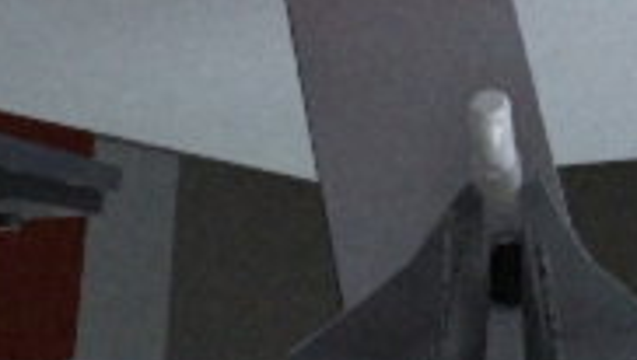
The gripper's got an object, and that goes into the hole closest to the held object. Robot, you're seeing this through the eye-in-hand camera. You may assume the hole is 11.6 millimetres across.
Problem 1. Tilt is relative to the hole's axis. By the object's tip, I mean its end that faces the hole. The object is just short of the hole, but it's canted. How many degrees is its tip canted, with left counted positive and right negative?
-3°

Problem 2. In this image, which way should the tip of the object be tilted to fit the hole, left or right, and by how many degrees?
Left, 3 degrees

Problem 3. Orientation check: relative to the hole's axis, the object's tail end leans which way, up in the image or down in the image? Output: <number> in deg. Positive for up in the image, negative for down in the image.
28

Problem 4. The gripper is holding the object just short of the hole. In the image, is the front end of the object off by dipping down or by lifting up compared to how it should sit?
down

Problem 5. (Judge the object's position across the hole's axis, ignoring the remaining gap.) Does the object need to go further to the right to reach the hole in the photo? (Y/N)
Y

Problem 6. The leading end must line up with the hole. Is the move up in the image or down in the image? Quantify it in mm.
Down, 8.0 mm

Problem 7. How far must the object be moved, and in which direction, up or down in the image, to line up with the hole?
8.0 mm down

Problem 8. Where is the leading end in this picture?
[500, 201]

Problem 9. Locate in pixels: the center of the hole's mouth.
[510, 271]

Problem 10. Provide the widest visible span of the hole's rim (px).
72 px

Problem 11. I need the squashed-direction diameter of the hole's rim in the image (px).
68 px

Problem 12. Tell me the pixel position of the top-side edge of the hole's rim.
[510, 235]

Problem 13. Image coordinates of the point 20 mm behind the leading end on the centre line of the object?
[490, 111]

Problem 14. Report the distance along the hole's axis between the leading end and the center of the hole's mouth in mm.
Unclear when looking along the axis: probably 16 to 35 mm. A look from the side would help.

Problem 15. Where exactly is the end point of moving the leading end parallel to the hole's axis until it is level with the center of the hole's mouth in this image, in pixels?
[505, 222]

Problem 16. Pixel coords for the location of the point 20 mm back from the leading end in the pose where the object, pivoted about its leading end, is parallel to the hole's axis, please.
[496, 181]

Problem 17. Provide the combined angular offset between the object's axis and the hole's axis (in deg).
28°
